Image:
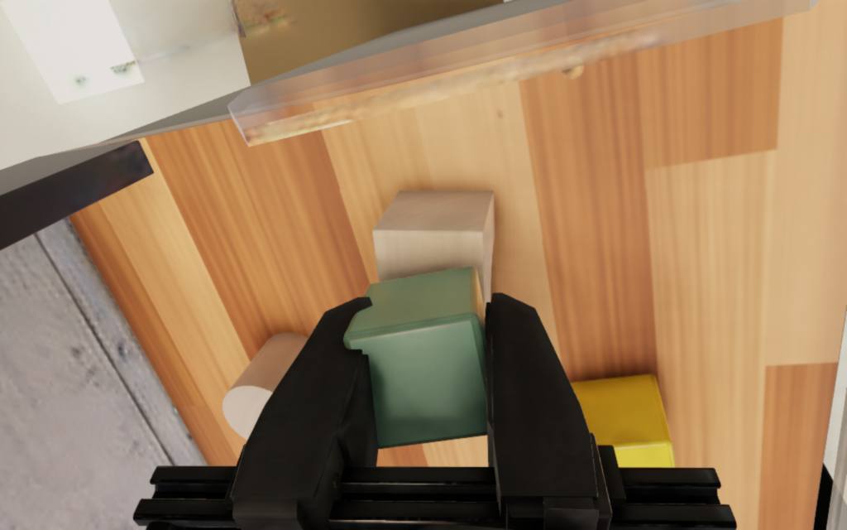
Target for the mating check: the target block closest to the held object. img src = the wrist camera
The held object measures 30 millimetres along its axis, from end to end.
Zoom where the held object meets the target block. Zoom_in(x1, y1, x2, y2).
zoom_in(170, 0, 640, 470)
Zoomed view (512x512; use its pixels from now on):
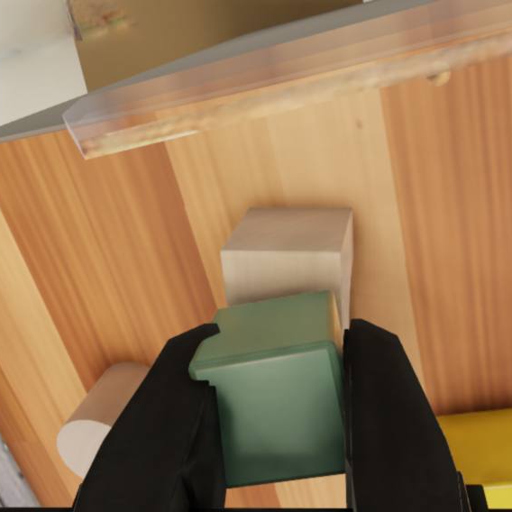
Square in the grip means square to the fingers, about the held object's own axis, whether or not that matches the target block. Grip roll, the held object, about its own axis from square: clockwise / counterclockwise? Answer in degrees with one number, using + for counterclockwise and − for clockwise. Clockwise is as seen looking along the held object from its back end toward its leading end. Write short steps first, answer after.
Across its leading end, its midline runs from [227, 361] to [343, 342]
Square in the fingers, that would run from [226, 353] to [344, 350]
So it's rolled about 9° counterclockwise
So: +9
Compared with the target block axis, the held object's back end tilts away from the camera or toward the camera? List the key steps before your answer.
If it were straight, the held object would be seen about 37° from end-on
It's seen about 26° from end-on
Its back end leans 37 - 26 = 11° toward the camera, so its leading end points away from the camera
So: Toward
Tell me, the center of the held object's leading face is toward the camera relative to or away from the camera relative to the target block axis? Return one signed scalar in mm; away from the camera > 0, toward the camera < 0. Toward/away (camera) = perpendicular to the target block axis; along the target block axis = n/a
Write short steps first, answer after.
Leading end at [285, 352], target block at [287, 360]
Gap along the axis ≈ 8.4 mm
Pushed straight on, it lands at [291, 333]
Its miss has a component of 26.7 px toward the camera
Scale that way ≈ 3.22 px/mm
Offset = 26.7 / 3.22 = 8.3 mm
So: -8.3
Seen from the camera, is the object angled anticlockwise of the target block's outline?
Yes
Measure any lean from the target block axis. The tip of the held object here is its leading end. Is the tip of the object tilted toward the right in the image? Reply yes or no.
no
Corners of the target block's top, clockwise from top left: [218, 250], [341, 252], [347, 454], [245, 445]
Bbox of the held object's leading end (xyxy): [213, 286, 354, 412]
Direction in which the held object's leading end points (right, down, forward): [0.08, -0.33, 0.94]
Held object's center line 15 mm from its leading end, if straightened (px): [271, 391]
